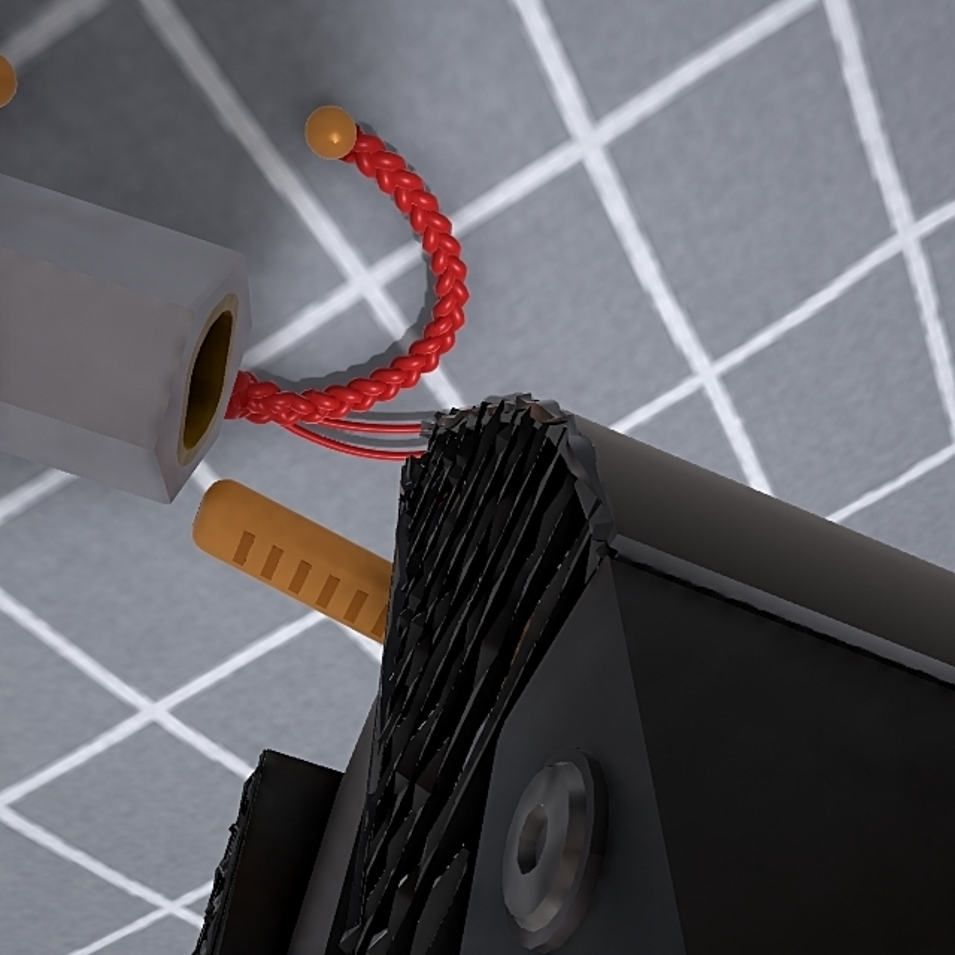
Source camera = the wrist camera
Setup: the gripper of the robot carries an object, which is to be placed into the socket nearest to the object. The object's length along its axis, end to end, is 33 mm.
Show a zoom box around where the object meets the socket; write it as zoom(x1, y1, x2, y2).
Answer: zoom(40, 260, 570, 790)
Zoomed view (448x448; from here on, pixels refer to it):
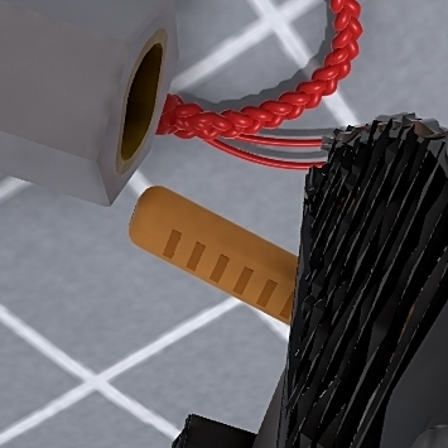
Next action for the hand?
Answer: Swing the object's tail end 10° toward the top of the picture and 2° nearer to the camera, pivoting on its leading end. Move the object 10.1 mm toward the top of the picture and 2.5 mm nearer to the camera. Then slide it straight in.
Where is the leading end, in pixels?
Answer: (135, 209)
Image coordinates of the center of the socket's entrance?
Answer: (141, 103)
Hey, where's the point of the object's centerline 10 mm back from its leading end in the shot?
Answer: (225, 255)
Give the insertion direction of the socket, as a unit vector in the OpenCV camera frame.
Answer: [-0.95, -0.31, -0.01]
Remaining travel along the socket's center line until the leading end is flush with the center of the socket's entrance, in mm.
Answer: 2.2 mm
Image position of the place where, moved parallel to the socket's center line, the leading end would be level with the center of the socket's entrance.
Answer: (114, 202)
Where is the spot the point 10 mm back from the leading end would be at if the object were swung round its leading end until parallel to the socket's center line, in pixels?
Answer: (231, 240)
